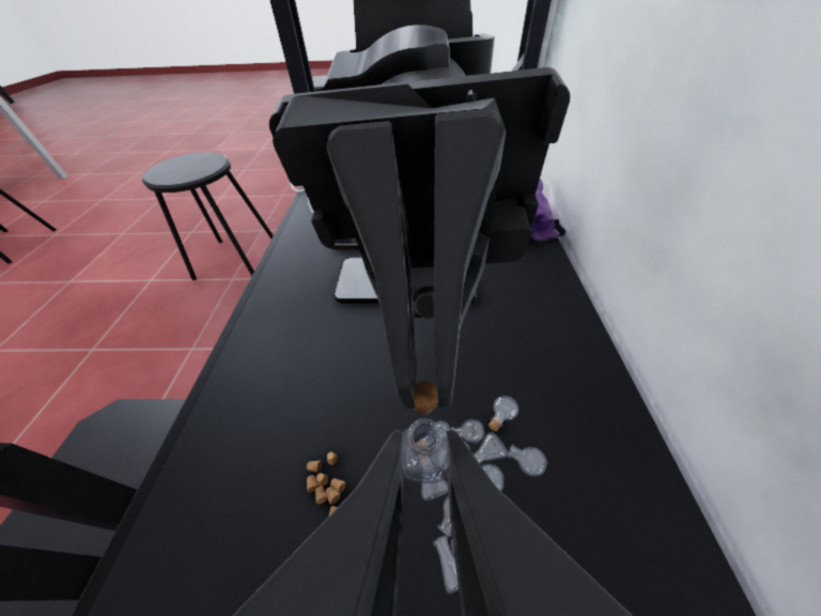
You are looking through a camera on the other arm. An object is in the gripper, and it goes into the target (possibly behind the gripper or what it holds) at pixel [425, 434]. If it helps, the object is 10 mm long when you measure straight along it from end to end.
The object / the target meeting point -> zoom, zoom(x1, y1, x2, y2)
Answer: zoom(360, 340, 470, 450)
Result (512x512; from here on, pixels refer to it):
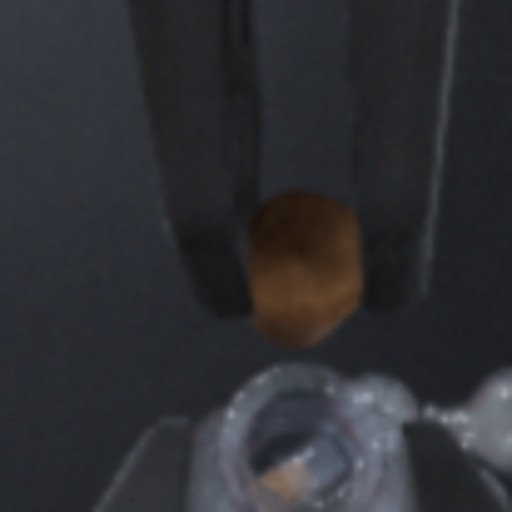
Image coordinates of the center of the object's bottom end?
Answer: (290, 309)
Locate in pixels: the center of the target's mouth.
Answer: (301, 439)
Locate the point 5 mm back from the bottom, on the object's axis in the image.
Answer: (299, 278)
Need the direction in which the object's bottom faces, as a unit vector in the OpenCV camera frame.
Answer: [-0.09, 0.61, 0.79]
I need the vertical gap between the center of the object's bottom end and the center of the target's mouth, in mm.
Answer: 4.0 mm
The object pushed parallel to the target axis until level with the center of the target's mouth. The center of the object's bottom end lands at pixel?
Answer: (290, 336)
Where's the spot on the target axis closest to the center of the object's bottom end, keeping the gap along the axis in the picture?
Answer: (301, 413)
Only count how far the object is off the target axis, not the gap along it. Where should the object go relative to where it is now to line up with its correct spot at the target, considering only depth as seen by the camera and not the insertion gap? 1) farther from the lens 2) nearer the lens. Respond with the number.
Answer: 2
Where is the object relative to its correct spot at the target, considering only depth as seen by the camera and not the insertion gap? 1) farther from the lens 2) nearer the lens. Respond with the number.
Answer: 1
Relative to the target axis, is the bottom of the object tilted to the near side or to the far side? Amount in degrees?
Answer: far side, 4.5 degrees
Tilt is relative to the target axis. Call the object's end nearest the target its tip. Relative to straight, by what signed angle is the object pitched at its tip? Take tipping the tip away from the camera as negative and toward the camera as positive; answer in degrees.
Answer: -4.5°
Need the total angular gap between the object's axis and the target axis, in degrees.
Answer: 8.3 degrees
